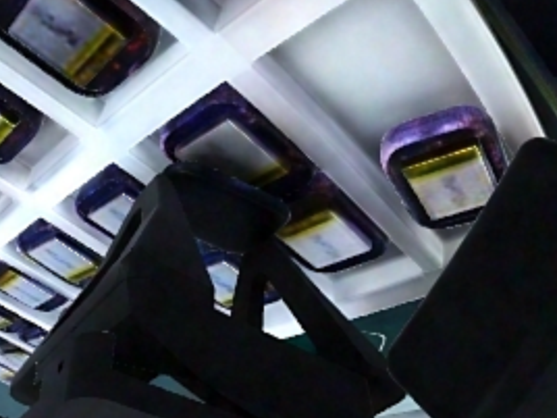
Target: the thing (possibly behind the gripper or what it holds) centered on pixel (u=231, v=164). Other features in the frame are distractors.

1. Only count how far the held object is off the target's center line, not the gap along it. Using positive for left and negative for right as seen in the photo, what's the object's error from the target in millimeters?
+2.1 mm
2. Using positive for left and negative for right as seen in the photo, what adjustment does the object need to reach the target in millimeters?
-2.1 mm
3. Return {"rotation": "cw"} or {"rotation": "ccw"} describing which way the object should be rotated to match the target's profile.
{"rotation": "cw"}
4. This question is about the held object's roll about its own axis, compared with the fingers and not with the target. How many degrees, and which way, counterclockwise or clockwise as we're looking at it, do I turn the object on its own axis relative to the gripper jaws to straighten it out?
11 degrees clockwise
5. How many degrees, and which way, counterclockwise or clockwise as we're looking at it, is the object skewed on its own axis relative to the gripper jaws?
11 degrees counterclockwise
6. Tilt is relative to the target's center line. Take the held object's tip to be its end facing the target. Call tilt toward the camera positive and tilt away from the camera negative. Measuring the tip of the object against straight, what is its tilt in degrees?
+2°
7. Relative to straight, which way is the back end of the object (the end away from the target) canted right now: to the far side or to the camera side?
Far side
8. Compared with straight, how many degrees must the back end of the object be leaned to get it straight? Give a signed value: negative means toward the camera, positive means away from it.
-2°
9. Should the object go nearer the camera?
Yes
